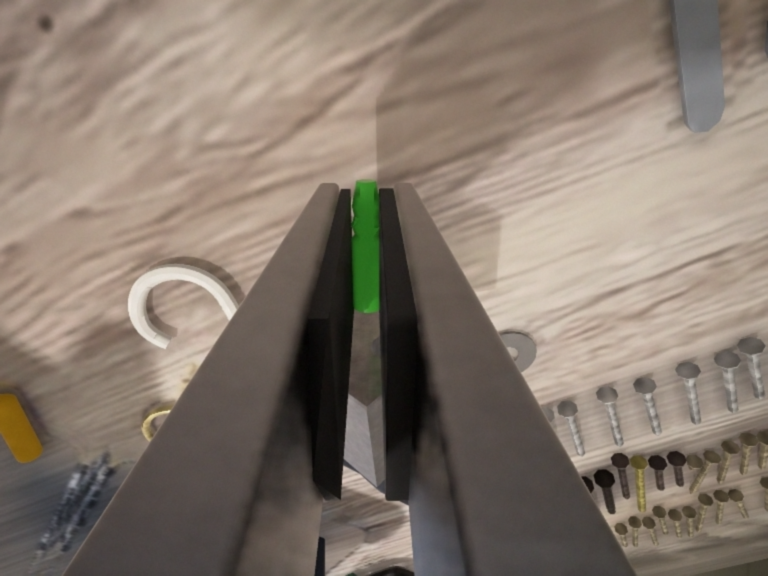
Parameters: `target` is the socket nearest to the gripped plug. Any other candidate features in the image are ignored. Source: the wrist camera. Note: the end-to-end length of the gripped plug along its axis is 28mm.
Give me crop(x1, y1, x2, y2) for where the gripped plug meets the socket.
crop(230, 180, 480, 430)
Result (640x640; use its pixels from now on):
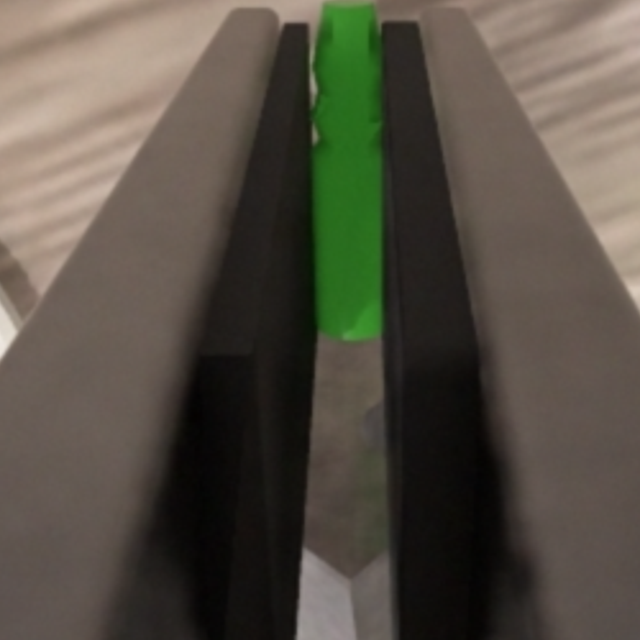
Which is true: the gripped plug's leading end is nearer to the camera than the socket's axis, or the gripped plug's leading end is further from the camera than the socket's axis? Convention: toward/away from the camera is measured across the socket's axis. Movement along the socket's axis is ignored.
further
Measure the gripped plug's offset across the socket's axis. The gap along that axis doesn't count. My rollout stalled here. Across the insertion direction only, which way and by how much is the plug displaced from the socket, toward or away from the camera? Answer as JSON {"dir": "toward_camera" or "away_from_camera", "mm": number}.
{"dir": "away_from_camera", "mm": 5.6}
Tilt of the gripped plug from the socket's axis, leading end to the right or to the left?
left
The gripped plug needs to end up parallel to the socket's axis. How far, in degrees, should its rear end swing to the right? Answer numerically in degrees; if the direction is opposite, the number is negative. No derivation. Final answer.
-5
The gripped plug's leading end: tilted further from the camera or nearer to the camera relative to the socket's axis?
nearer
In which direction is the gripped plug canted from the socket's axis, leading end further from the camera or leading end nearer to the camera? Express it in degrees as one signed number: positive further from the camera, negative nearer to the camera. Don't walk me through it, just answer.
-9
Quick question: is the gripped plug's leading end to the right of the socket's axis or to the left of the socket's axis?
left
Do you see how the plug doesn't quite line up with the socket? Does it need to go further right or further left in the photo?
It needs to go further right.
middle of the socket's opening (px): (411,425)
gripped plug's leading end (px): (353,323)
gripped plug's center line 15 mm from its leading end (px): (350,161)
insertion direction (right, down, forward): [0.07, 0.84, 0.54]
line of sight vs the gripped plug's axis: 63°
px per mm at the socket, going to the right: 11.3
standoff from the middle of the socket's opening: 7.6 mm
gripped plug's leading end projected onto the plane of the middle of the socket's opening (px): (360,390)
